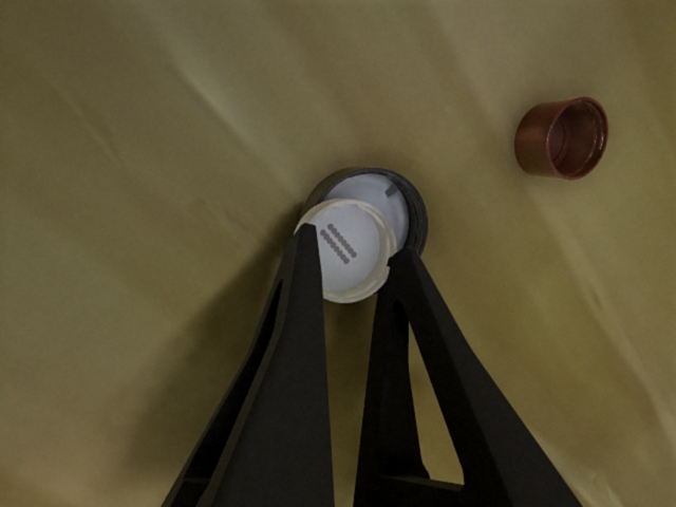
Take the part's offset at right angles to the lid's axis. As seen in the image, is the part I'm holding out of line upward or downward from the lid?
downward
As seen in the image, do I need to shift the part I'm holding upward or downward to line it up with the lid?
upward
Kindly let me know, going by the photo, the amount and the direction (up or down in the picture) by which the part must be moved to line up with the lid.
Up, 2 mm
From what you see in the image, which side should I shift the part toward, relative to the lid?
The right
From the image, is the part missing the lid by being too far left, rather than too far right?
Yes
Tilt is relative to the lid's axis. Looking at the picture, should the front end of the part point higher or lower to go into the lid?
higher
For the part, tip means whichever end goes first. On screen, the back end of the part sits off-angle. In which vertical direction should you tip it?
Down
